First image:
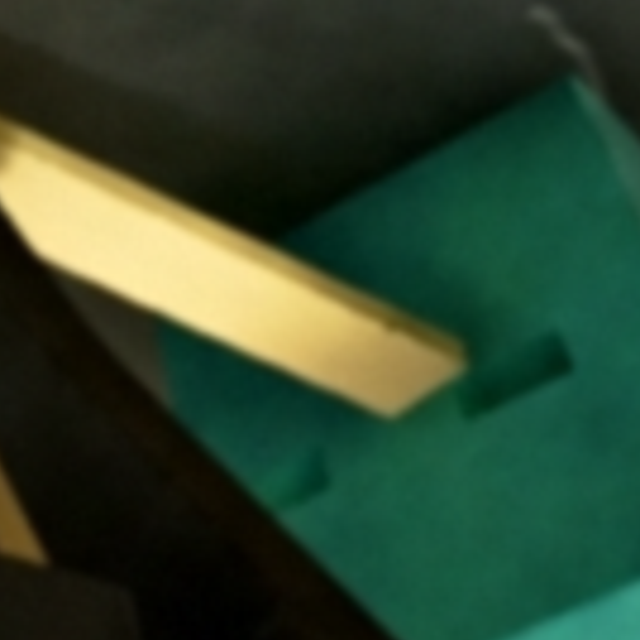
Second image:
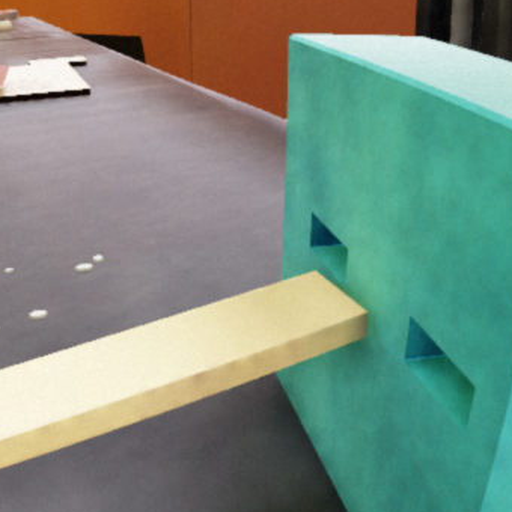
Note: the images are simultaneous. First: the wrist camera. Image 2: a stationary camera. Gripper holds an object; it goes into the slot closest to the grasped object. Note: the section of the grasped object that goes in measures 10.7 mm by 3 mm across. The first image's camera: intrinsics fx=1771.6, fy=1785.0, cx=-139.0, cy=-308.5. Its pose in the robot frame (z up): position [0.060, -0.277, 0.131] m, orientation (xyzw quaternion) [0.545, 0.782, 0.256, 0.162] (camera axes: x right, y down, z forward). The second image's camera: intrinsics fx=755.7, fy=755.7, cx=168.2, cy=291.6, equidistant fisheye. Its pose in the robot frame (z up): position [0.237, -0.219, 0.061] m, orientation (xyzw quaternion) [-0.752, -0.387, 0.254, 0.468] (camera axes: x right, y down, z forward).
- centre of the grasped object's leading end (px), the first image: (428, 381)
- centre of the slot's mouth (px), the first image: (511, 375)
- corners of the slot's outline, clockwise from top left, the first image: (450, 381), (558, 327), (575, 369), (465, 423)
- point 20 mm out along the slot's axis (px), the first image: (400, 285)
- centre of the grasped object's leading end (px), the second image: (343, 301)
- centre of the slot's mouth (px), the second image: (327, 248)
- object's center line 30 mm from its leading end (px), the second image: (79, 389)
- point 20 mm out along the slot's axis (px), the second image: (156, 261)
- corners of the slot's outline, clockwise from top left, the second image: (311, 211), (348, 249), (345, 289), (309, 247)
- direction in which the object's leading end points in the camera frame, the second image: [0.91, -0.27, 0.32]
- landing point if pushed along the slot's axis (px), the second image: (350, 300)
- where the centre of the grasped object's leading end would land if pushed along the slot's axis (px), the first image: (433, 385)

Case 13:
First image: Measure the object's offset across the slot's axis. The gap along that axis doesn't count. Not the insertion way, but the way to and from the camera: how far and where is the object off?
7 mm too far from the camera

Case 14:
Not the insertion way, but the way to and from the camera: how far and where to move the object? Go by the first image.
7 mm closer to the camera

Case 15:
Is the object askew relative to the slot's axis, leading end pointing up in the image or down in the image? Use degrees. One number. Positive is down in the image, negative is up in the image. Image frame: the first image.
-11

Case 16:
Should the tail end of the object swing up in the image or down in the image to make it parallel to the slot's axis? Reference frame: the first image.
up

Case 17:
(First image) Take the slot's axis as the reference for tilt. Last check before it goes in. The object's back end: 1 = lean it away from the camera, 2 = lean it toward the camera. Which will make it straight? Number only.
2
